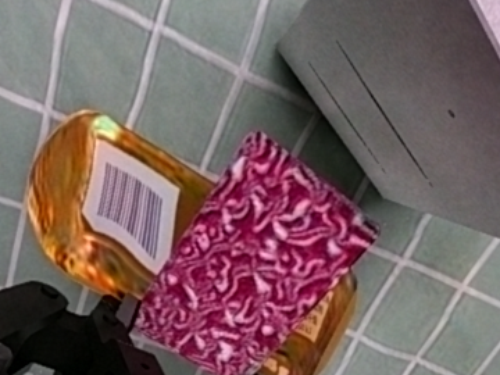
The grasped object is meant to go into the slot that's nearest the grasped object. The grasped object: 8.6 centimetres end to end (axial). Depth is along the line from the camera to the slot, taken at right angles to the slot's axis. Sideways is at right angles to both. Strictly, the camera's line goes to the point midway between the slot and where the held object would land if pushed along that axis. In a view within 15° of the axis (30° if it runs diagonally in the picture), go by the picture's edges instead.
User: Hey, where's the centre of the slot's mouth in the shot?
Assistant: [387, 119]
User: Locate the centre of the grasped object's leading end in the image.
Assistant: [322, 179]
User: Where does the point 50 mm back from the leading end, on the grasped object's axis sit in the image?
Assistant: [234, 293]
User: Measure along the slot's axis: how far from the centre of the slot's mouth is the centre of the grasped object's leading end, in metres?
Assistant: 0.026 m
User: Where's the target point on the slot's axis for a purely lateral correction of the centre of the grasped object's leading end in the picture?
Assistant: [321, 179]
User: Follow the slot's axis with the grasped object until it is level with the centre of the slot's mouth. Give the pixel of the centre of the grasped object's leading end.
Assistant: [389, 119]
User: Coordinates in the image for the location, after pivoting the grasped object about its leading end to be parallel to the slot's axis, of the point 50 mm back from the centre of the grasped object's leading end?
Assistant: [211, 279]
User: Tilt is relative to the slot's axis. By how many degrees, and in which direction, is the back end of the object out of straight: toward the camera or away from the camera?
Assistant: 10°, away from the camera
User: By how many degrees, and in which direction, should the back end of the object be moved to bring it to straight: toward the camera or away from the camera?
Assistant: 10°, toward the camera
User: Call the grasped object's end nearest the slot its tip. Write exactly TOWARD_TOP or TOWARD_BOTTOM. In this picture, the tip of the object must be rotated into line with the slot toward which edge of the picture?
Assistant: TOWARD_BOTTOM
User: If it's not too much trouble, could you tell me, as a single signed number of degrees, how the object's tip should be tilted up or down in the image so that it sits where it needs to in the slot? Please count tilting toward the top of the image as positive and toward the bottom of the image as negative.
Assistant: -11°
